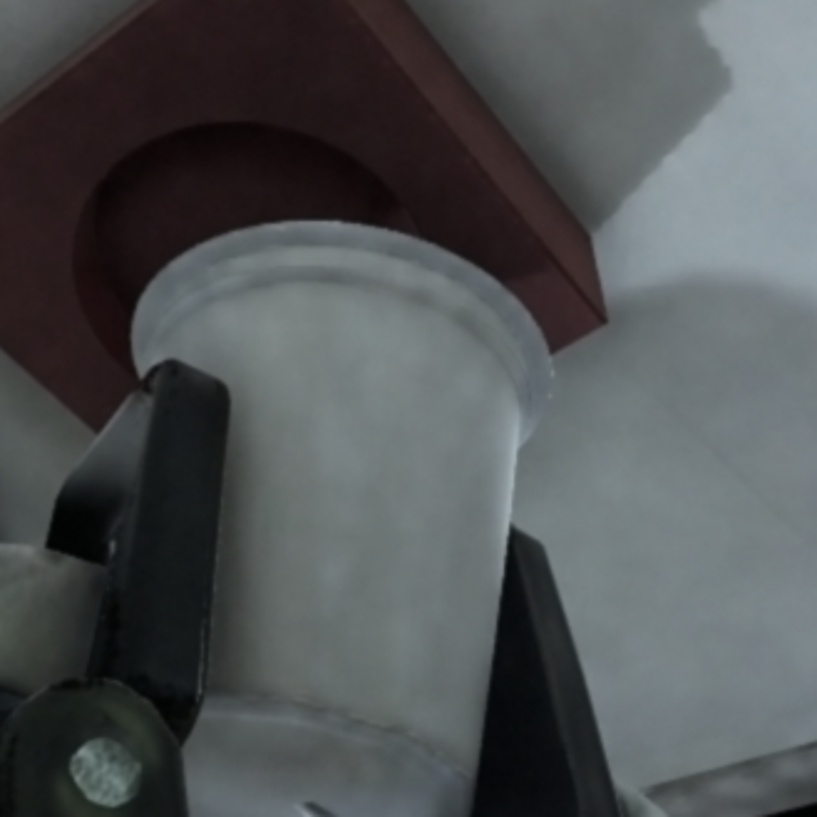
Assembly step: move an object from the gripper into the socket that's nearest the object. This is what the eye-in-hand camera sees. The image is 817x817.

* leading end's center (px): (343,364)
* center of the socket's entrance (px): (251,284)
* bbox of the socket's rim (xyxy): [71, 121, 429, 424]
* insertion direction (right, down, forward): [0.02, -0.43, 0.90]
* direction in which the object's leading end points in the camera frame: [0.07, -0.63, 0.77]
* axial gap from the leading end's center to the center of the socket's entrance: 23.2 mm
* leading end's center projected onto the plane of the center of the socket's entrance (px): (360,262)
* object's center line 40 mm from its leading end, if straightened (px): (292,654)
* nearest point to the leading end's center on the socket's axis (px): (215,388)
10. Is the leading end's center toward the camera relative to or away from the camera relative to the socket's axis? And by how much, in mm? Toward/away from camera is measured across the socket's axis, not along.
toward, 8.0 mm
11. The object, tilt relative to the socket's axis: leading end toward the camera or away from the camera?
toward
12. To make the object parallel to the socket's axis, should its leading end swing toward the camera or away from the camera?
away
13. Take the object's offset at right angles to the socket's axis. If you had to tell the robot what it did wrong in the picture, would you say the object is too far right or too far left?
I'd say it's too far right.
